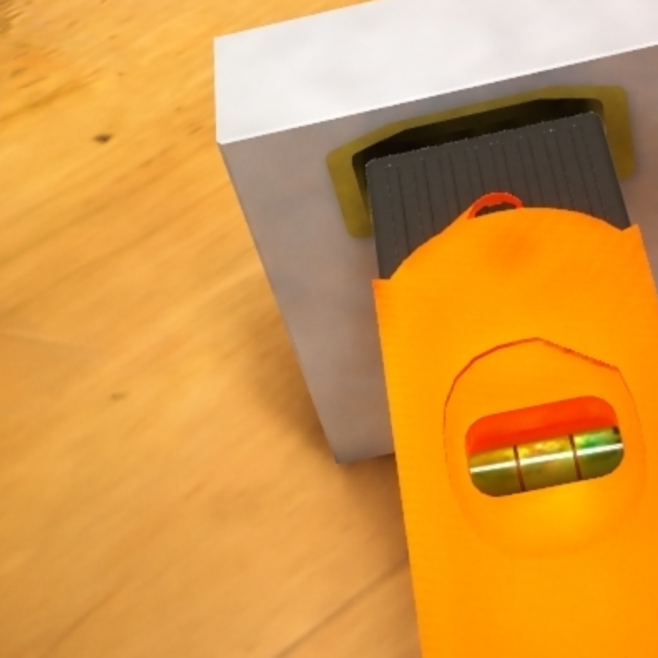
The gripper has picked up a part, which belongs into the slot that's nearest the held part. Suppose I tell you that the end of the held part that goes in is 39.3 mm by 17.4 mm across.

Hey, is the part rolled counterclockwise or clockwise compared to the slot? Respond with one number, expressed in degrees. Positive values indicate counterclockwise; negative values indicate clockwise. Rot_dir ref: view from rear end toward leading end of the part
0

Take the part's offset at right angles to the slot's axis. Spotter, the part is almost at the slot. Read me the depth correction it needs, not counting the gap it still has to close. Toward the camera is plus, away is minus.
-6 mm

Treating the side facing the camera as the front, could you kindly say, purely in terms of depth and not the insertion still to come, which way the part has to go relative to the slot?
Toward the back

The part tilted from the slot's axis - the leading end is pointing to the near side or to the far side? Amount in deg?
Near side, 10°

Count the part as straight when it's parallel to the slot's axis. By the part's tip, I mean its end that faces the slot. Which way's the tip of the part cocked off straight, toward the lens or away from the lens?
Toward
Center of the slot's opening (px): [482, 162]
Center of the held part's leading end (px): [483, 149]
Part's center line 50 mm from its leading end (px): [535, 404]
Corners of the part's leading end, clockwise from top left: [363, 157], [598, 107], [602, 140], [374, 189]
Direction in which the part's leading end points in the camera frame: [-0.11, -0.79, 0.60]
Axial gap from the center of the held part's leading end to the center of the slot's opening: 4 mm
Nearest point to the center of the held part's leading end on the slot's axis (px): [485, 176]
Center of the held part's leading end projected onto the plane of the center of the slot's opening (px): [480, 134]
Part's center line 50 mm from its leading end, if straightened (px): [535, 368]
